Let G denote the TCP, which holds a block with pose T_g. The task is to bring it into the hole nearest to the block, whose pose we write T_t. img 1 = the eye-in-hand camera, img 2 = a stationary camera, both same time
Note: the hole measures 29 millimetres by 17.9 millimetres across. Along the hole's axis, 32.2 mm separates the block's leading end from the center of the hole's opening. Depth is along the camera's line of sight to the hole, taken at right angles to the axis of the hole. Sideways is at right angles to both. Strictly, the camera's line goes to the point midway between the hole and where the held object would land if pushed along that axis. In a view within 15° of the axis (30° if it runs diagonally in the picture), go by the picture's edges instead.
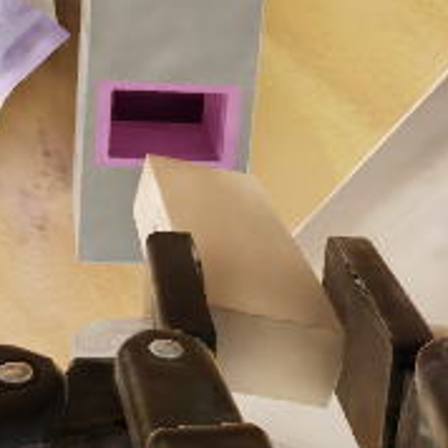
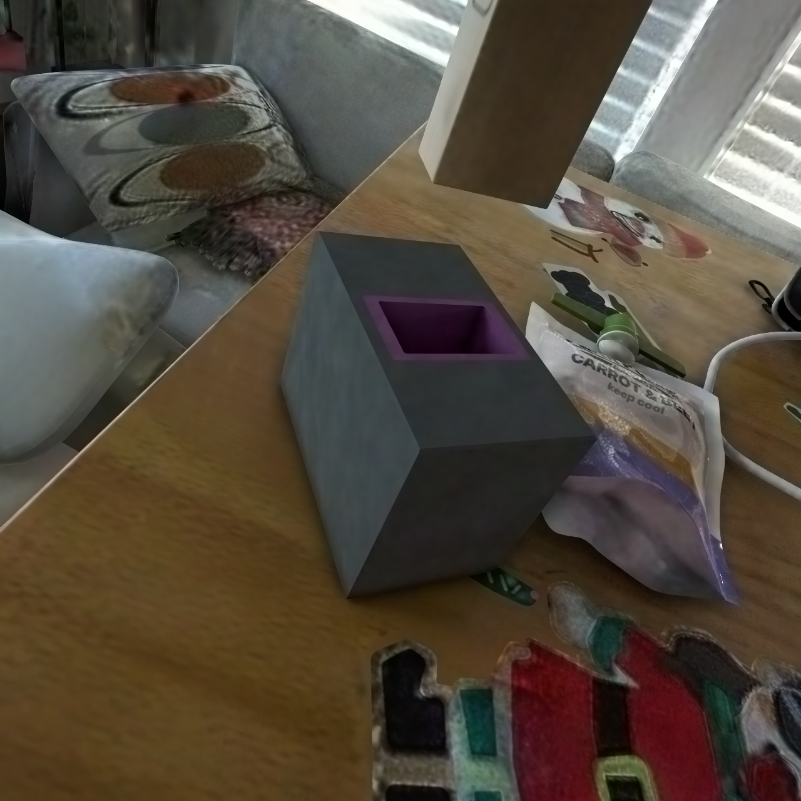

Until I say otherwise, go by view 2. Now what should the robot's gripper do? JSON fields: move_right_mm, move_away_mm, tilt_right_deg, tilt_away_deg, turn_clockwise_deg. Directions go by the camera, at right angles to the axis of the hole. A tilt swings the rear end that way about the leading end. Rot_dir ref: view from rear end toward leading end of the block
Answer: {"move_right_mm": 5.6, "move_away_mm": -3.3, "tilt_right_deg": 0, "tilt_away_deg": 0, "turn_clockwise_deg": -10}
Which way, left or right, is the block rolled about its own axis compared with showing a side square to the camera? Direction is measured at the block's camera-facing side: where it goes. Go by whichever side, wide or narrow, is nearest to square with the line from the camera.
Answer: Right
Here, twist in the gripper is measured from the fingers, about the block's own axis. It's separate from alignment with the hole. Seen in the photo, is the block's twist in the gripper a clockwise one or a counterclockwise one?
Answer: It's a clockwise twist.
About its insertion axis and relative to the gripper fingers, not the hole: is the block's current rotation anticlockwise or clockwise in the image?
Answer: clockwise
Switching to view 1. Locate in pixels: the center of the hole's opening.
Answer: [167, 125]
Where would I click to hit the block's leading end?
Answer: [193, 192]
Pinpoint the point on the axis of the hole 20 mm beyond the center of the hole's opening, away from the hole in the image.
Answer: [177, 150]
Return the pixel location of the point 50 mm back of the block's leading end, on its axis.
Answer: [234, 289]
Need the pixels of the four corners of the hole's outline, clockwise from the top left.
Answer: [111, 89], [228, 93], [222, 162], [107, 157]
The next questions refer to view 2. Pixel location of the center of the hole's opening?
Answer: [447, 327]
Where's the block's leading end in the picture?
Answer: [482, 181]
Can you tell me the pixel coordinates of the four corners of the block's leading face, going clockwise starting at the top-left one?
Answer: [417, 152], [525, 178], [547, 210], [432, 184]
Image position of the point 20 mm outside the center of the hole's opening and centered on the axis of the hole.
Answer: [481, 252]
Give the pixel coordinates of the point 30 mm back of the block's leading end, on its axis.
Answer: [552, 11]
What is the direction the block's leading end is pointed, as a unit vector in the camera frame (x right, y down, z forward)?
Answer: [-0.30, 0.70, 0.65]
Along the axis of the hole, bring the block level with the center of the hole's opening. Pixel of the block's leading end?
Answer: [428, 311]
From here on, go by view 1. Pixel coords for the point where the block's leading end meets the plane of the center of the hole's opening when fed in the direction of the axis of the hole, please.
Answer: [176, 149]
